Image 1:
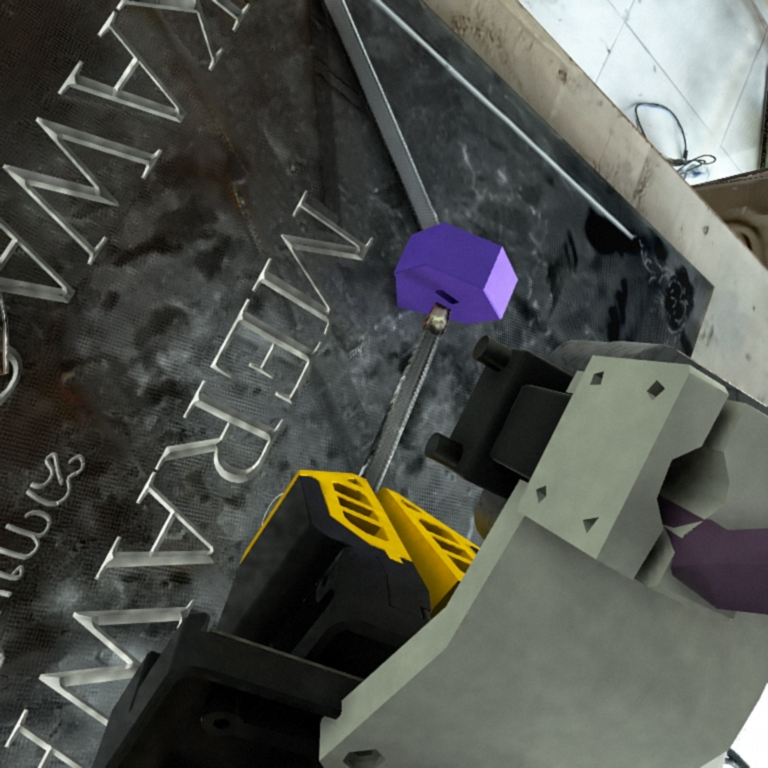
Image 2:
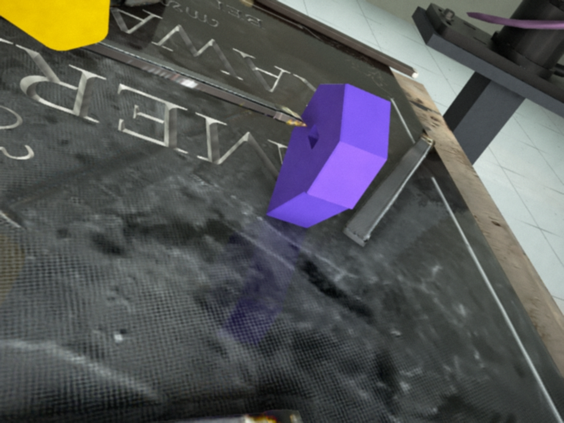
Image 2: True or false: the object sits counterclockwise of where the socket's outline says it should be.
True.
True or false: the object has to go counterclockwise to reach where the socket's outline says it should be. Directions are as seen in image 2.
False.
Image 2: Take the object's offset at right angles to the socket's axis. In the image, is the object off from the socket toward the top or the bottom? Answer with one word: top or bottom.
top
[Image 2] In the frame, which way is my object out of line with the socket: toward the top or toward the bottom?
top
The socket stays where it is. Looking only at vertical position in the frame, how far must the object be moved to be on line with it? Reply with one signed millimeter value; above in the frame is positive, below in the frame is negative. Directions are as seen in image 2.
-3 mm
